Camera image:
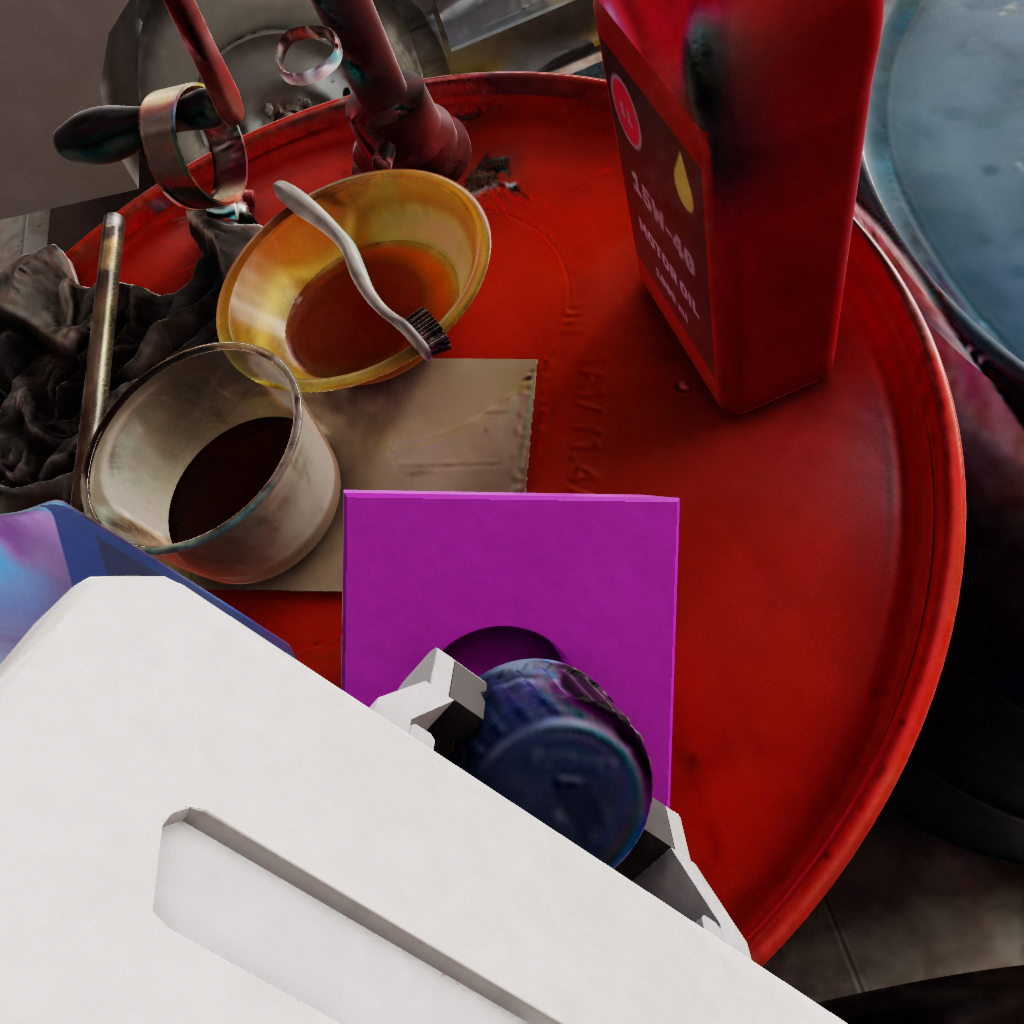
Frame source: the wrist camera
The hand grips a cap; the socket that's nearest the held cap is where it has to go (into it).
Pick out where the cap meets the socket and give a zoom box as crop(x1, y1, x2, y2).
crop(260, 570, 590, 900)
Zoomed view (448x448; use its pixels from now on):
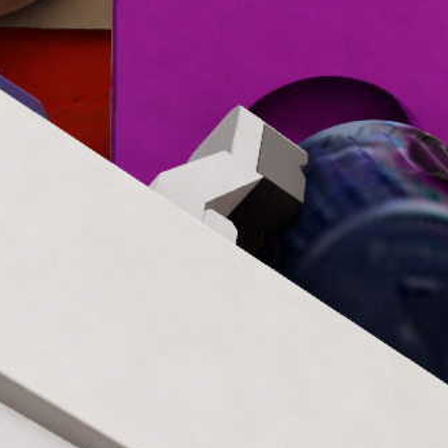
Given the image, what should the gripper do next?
It's lined up and straight, so guide it straight in.
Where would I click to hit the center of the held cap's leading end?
[366, 250]
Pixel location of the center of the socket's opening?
[325, 193]
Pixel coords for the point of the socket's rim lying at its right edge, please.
[439, 186]
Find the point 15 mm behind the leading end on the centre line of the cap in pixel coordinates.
[386, 282]
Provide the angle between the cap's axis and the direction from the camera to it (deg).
24.5
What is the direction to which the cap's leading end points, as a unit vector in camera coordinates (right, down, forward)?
[-0.21, -0.07, 0.97]
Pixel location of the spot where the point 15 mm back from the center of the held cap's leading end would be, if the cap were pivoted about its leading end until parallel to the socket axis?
[386, 280]
